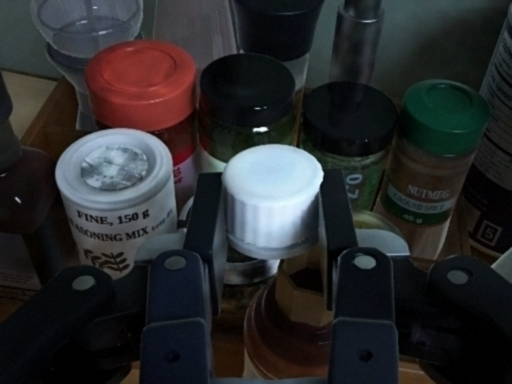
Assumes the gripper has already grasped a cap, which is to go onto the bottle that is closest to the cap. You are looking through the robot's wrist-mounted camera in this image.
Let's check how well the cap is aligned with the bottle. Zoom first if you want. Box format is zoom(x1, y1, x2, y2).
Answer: zoom(160, 134, 410, 384)
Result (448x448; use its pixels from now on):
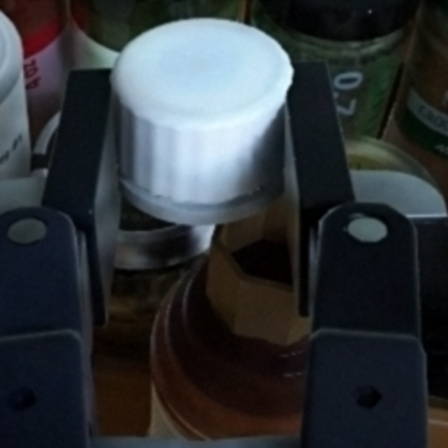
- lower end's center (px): (203, 160)
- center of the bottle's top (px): (281, 232)
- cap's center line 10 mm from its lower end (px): (201, 113)
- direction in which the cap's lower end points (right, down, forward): [0.04, 0.78, 0.62]
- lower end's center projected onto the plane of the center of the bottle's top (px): (198, 223)

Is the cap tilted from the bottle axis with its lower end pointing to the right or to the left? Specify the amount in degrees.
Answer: 5° right

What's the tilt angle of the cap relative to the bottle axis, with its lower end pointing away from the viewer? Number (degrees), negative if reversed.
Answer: -7

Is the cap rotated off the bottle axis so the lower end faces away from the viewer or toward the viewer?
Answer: toward
